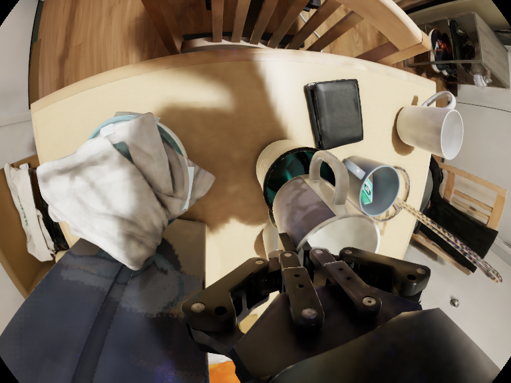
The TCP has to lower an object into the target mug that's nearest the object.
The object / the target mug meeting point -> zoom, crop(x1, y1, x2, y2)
crop(190, 120, 370, 300)
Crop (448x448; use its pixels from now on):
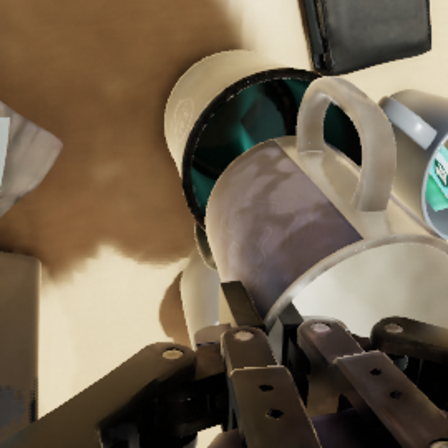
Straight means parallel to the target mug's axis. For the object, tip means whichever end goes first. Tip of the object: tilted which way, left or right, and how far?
2.9° to the right
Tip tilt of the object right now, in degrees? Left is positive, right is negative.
-2.9°
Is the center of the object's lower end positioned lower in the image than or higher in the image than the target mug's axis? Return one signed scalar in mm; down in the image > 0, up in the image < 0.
8.5
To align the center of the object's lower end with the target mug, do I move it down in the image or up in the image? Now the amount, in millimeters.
8.5 mm up
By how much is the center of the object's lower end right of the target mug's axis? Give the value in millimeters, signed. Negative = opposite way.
-9.8
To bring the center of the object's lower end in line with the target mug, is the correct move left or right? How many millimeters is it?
9.8 mm right
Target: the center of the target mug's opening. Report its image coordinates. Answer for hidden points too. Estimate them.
(282, 168)
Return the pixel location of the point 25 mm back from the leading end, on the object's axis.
(303, 239)
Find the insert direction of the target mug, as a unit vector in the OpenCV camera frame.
[-0.14, -0.37, 0.92]
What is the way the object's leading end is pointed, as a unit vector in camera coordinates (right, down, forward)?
[-0.09, -0.38, 0.92]
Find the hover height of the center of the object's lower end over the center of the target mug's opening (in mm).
33.7
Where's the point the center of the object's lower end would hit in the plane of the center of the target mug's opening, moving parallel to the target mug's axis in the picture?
(262, 185)
